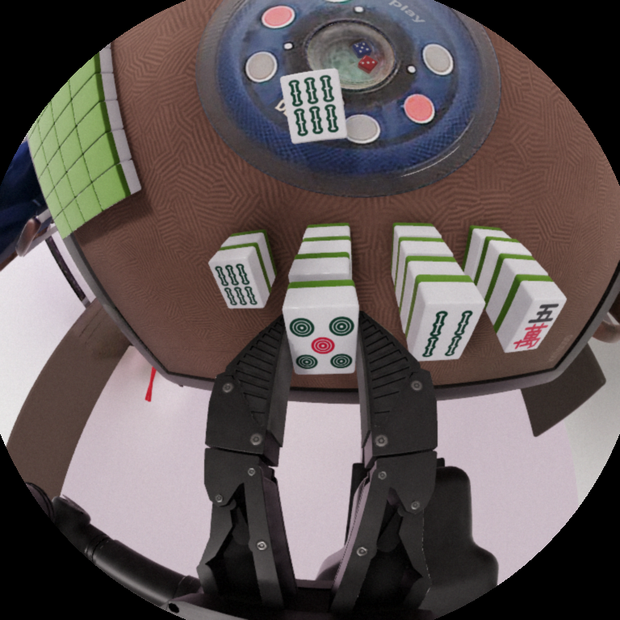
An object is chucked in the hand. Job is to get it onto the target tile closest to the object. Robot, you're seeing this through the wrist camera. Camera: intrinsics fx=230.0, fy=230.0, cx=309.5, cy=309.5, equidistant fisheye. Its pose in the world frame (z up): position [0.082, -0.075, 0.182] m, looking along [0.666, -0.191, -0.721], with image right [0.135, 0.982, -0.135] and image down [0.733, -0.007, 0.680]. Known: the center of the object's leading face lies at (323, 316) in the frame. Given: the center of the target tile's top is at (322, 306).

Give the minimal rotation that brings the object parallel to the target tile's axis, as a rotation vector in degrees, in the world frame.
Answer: [5, 7, 0]
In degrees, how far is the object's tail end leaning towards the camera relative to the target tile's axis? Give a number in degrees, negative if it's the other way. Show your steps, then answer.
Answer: If it were straight, the object would be seen about 45° from end-on
It's seen about 38° from end-on
Its tail end leans 45 - 38 = 7° towards the camera, so its leading end points away from the camera
Answer: 7
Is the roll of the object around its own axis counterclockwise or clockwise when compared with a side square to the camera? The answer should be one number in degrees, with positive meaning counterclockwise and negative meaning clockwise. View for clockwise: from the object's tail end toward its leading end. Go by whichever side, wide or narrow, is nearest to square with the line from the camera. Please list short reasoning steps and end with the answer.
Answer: Across its leading end, its midline runs from (293, 317) to (353, 315)
Square to the camera, that would run from (293, 315) to (353, 316)
So it's rolled about 4° counterclockwise
Answer: 4
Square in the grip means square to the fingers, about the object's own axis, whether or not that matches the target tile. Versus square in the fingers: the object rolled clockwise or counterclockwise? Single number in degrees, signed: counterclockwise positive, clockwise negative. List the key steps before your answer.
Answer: Across its leading end, its midline runs from (293, 317) to (353, 315)
Square in the fingers, that would run from (293, 317) to (353, 314)
So it's rolled about 0°
Answer: 0
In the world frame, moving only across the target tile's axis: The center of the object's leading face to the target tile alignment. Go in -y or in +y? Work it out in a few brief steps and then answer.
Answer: Move right ≈ -1.7 mm, along [0.20, 0.98, 0.00]
Move away from the camera ≈ 0.4 mm, along [0.98, -0.20, 0.00]
y: -1.7 × 0.98 + 0.4 × -0.2 = -1.7 mm
Answer: -y
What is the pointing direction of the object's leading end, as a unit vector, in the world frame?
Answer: [0.11, -0.09, -0.99]
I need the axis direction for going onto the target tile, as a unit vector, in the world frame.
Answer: [0.00, 0.00, -1.00]
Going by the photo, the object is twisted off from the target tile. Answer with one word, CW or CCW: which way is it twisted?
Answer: CW
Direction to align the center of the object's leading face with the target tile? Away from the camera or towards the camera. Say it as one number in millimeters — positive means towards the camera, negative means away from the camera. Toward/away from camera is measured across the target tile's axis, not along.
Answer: -0.4
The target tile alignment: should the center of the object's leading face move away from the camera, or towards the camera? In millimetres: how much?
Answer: 0.4 mm away
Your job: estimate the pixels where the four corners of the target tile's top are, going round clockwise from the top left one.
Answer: (286, 274), (349, 272), (351, 332), (300, 332)
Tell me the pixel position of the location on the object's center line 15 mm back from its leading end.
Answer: (323, 332)
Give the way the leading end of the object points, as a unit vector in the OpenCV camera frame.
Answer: [0.06, -0.59, 0.81]
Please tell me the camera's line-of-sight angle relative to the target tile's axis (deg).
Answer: 42
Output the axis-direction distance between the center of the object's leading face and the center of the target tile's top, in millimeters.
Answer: 9.0
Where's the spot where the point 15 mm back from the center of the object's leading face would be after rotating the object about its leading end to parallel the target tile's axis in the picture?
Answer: (320, 335)
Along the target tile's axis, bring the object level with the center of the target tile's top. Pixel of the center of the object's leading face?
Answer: (324, 306)
